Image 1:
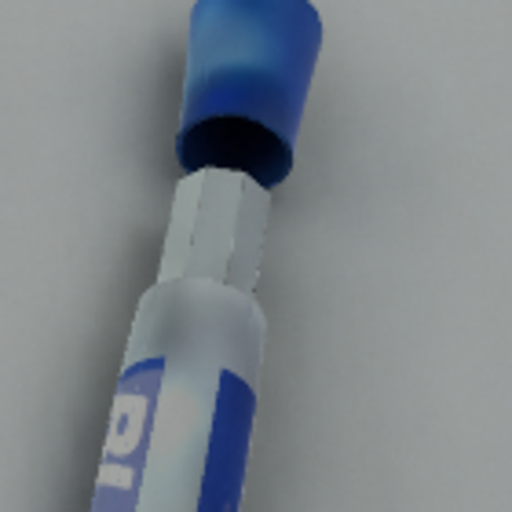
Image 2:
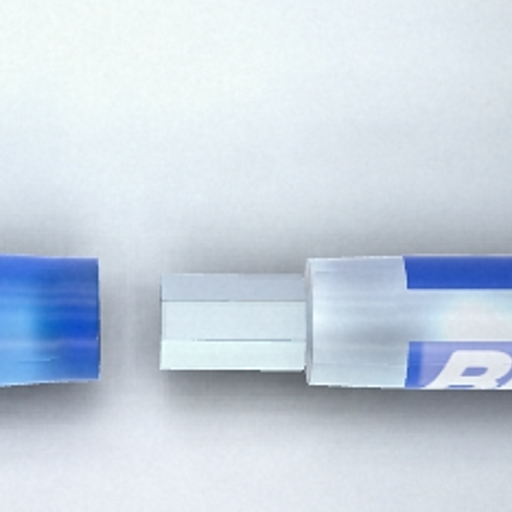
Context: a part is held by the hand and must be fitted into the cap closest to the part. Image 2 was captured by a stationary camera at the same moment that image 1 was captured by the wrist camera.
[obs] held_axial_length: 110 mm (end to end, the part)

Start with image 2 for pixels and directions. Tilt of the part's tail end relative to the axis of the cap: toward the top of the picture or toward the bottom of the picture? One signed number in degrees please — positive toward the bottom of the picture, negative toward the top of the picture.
0
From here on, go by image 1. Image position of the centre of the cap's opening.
(234, 154)
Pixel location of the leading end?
(223, 200)
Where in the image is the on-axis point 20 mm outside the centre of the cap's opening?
(213, 273)
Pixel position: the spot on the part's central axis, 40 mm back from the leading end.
(174, 463)
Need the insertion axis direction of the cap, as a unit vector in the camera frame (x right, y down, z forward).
[0.15, -0.86, 0.49]
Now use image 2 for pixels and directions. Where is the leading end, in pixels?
(160, 321)
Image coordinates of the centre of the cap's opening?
(98, 318)
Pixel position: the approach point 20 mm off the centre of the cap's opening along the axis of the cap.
(255, 317)
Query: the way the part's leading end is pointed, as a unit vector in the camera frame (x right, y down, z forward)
[-1.00, 0.00, 0.04]
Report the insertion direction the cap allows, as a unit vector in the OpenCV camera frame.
[-1.00, 0.01, 0.04]
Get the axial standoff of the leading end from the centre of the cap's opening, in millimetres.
7.9 mm
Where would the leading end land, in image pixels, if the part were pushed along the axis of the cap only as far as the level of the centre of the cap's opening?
(98, 322)
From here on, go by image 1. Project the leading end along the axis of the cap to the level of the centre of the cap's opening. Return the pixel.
(231, 154)
